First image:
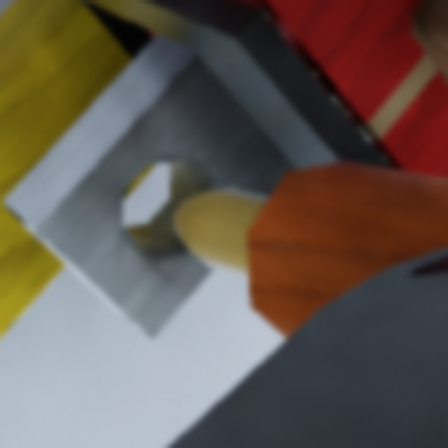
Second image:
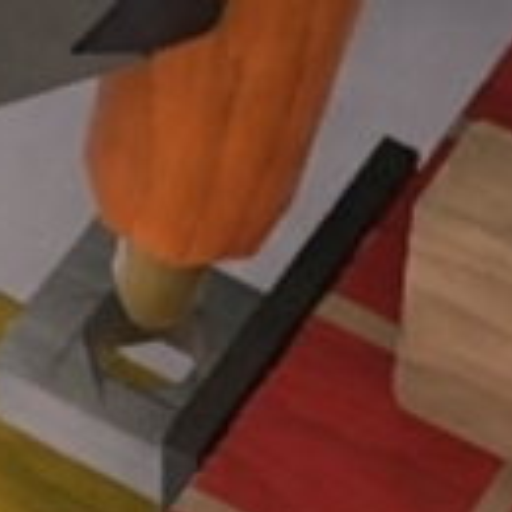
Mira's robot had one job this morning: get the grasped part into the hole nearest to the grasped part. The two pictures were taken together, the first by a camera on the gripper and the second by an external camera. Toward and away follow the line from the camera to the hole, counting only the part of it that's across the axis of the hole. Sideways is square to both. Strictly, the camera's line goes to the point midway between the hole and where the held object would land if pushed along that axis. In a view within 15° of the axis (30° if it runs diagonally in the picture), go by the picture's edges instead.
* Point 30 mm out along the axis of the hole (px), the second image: (141, 51)
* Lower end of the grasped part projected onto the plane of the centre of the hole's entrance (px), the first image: (169, 206)
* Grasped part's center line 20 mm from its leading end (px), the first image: (357, 262)

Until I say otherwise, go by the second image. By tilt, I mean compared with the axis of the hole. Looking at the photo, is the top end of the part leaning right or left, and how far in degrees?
Right, 10°

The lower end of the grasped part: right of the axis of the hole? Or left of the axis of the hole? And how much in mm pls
Right, 0.1 mm
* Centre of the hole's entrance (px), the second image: (148, 336)
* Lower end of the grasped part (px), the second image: (149, 310)
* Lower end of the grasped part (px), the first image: (189, 219)
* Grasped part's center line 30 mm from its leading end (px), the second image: (226, 45)
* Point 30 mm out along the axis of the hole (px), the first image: (393, 344)
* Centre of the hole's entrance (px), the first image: (167, 208)
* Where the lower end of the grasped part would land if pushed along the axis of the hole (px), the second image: (150, 337)

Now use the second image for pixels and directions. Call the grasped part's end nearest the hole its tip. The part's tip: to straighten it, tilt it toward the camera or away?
Toward, by 3°.

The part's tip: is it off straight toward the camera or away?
Away, by 3°.

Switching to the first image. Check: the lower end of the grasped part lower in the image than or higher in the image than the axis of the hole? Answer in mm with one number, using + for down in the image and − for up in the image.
-0.2

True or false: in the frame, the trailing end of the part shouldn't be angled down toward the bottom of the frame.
False

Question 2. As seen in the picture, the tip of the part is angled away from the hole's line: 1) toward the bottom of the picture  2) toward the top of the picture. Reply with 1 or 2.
1
